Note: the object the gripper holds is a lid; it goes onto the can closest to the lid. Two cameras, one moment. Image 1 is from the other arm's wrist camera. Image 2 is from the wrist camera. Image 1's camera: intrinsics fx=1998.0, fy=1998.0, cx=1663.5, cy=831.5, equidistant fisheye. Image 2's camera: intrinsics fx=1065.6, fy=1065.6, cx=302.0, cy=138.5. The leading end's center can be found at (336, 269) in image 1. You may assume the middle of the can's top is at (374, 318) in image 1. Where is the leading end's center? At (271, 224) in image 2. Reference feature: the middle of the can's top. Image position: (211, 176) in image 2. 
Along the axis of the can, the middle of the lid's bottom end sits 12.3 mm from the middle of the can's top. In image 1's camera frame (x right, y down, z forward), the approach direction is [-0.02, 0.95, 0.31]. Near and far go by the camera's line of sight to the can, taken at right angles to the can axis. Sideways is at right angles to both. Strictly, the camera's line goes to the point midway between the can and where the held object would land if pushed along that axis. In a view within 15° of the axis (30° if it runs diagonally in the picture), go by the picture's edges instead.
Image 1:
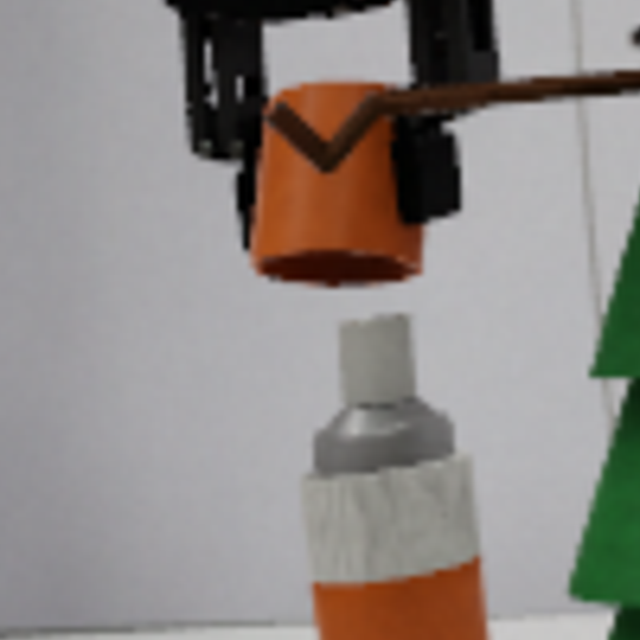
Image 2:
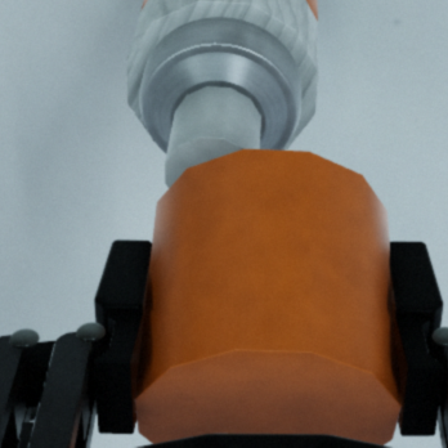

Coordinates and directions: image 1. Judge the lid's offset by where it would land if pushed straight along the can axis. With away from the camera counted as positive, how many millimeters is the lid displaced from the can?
9 mm
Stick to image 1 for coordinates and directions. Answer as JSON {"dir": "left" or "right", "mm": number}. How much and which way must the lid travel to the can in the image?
{"dir": "right", "mm": 9}
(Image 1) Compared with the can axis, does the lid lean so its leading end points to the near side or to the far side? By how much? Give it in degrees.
12 degrees to the near side
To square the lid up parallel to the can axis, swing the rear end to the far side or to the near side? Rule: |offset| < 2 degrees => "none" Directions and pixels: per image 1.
Near side
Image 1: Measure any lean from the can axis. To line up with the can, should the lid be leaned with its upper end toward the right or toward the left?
Its upper end should be leaned toward the left.
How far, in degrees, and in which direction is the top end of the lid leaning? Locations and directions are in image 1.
8° to the right
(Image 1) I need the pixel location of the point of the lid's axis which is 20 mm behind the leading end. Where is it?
(344, 186)
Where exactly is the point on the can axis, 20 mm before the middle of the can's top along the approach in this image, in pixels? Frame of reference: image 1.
(369, 232)
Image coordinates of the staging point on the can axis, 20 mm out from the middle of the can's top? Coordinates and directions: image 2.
(202, 240)
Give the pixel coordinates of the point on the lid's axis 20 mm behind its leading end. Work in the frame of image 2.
(269, 315)
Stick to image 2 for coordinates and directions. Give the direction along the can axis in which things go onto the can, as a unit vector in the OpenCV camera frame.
[0.00, -0.55, 0.84]
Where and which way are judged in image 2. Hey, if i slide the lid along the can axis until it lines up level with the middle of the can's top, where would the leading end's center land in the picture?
(273, 185)
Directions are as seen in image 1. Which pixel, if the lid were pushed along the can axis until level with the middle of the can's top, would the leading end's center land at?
(339, 322)
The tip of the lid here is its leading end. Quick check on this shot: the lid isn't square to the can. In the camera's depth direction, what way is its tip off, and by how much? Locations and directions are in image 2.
Toward the camera, 14°
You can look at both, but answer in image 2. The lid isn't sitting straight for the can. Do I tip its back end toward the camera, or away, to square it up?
Toward
